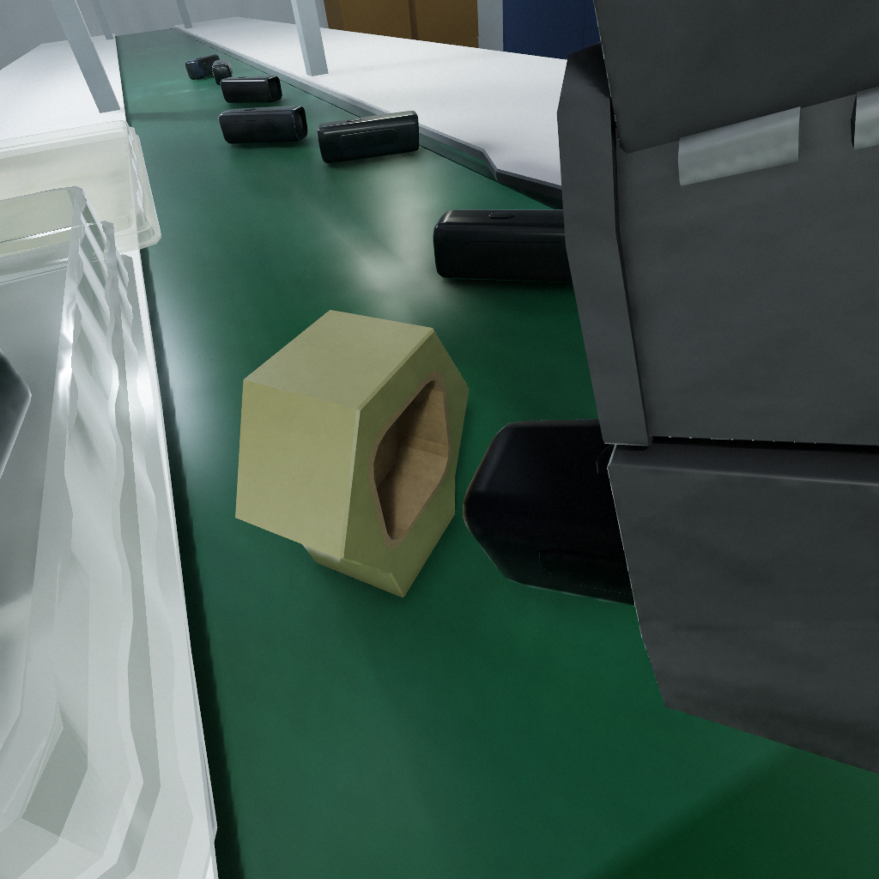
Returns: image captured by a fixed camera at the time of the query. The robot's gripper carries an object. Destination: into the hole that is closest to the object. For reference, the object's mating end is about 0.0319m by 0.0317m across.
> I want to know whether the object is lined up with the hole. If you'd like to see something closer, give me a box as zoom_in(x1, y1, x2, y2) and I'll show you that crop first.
zoom_in(220, 230, 680, 690)
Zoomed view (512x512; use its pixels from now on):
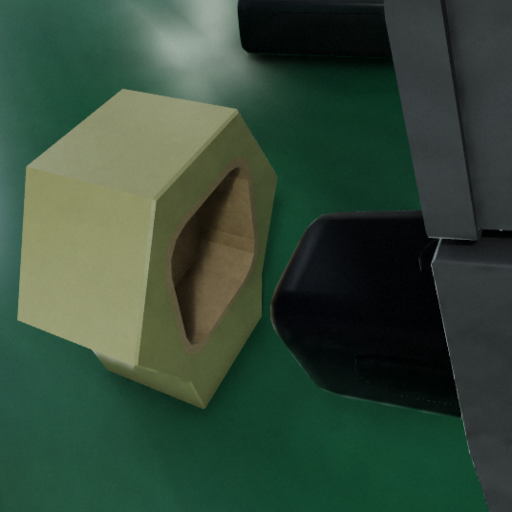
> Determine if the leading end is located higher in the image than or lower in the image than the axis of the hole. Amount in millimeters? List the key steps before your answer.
Leading end at [311, 301], hole at [218, 256]
Gap along the axis ≈ 25.6 mm
Pushed straight in, it lands at [210, 270]
Its miss has a component of 16.0 px down in the image
Scale that way ≈ 4.23 px/mm
Offset = 16.0 / 4.23 = 3.8 mm
Final answer: 3.8 mm lower
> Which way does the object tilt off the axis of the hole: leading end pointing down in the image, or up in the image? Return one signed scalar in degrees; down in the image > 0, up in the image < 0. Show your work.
Leading end at [311, 301]
20 mm back along its center line: [397, 308]
If it were straight, that would be at [402, 328]
The difference has a component of 18.1 px up in the image
At about 4.97 px/mm, that's 18.1 / 4.97 = 3.6 mm
Its rear end leans asin(3.6 / 20) = 10° that way, so its leading end points down in the image
Final answer: 10
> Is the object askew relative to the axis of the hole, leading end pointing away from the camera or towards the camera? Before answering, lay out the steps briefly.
If it were straight, the object would be seen about 75° from end-on
It's seen about 58° from end-on
Its rear end leans 75 - 58 = 17° towards the camera, so its leading end points away from the camera
Final answer: away
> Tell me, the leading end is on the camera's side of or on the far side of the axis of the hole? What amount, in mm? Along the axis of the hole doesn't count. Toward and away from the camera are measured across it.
2.0 mm to the camera's side
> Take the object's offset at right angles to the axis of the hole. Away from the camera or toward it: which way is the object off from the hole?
toward
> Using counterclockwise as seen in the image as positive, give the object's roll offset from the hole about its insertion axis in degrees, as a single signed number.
10
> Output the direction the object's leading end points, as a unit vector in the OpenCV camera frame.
[-0.78, 0.00, 0.62]
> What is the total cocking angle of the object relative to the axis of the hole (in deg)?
20
